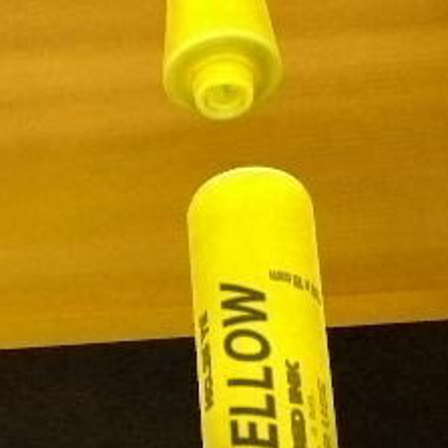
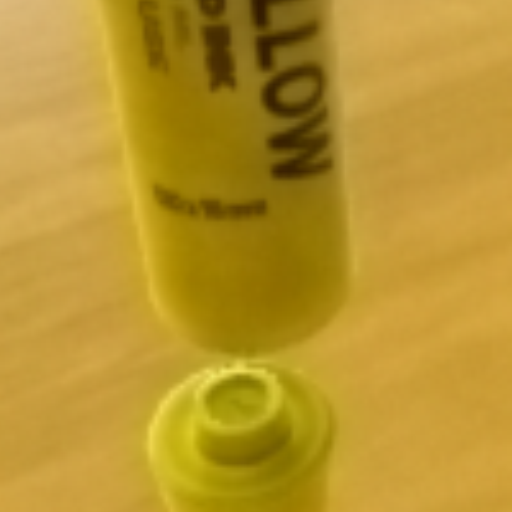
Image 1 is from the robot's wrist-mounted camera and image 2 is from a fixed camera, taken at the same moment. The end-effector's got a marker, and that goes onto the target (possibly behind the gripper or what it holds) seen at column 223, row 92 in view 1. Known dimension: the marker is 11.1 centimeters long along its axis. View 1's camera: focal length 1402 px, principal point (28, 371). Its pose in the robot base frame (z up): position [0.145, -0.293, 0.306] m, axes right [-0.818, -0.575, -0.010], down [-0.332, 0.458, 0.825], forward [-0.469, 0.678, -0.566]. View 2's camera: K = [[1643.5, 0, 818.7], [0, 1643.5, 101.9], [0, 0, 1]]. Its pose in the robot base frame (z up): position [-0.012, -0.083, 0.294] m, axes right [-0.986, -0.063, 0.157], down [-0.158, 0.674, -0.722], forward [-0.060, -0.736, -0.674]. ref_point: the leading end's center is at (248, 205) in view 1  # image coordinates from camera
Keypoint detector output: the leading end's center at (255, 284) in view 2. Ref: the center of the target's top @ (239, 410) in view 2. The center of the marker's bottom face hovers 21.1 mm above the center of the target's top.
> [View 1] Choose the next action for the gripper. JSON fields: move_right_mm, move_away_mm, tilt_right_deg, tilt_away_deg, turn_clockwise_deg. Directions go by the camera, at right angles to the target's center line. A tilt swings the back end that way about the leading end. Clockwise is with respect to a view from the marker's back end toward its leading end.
{"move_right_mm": -2.0, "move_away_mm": -2.6, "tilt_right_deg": 1, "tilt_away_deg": 0, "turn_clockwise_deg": 0}
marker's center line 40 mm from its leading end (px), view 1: (269, 436)
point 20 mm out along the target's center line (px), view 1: (233, 189)
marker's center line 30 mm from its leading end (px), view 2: (225, 48)
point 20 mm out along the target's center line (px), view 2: (222, 284)
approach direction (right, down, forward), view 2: [-0.16, 0.72, 0.67]
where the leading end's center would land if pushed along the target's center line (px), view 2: (271, 417)
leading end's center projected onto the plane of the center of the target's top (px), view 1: (238, 102)
